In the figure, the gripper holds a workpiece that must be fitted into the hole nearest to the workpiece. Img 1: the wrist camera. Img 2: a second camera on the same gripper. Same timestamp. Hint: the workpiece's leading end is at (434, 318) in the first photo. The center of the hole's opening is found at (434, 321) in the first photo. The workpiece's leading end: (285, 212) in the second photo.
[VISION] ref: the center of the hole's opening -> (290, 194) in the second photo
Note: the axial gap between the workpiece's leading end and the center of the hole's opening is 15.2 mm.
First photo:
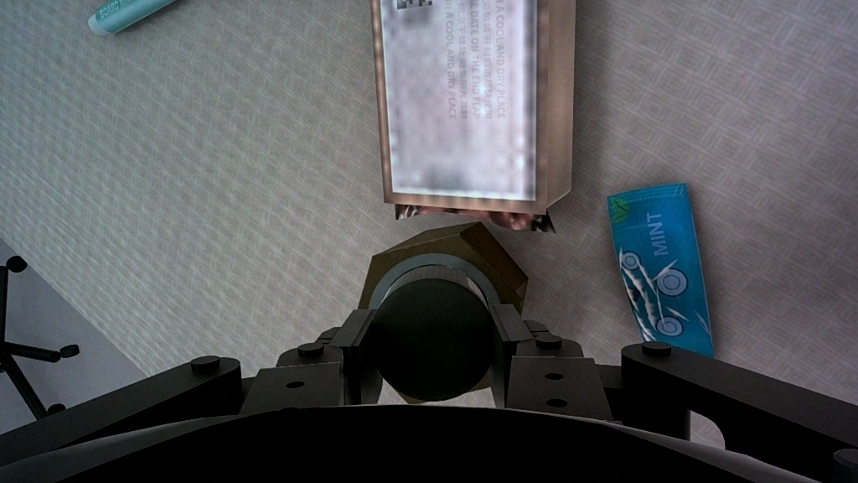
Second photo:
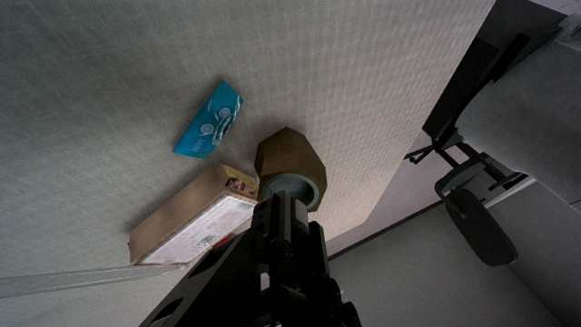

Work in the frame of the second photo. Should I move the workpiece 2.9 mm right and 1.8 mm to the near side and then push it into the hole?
Not yet. Swing the workpiece's tail end 2° left and 3° to the far side, pivoting on its leading end. Then make that move, and slide it straight in.
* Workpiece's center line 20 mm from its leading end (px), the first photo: (432, 338)
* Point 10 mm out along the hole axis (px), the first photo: (433, 327)
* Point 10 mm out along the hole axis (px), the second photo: (290, 204)
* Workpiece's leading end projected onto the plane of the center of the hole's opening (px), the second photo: (286, 196)
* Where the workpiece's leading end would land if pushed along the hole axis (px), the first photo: (435, 310)
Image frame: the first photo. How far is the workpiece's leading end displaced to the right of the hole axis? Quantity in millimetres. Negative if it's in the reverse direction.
0.3
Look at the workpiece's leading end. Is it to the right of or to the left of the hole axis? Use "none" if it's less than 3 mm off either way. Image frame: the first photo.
none
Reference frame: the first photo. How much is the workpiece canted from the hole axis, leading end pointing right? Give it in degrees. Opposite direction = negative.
-1
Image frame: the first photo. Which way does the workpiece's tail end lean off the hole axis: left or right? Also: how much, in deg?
Right, 1°
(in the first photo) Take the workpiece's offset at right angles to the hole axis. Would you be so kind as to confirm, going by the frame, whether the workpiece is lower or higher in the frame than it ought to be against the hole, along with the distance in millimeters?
Higher, 3.4 mm
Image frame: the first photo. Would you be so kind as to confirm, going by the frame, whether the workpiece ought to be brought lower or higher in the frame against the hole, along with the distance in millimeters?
Lower, 3.4 mm
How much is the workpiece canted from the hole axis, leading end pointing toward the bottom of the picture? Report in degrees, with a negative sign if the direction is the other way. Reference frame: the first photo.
-4
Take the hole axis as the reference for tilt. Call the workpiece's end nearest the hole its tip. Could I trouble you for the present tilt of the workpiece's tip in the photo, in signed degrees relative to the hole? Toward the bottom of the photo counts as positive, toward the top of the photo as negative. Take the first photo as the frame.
-4°
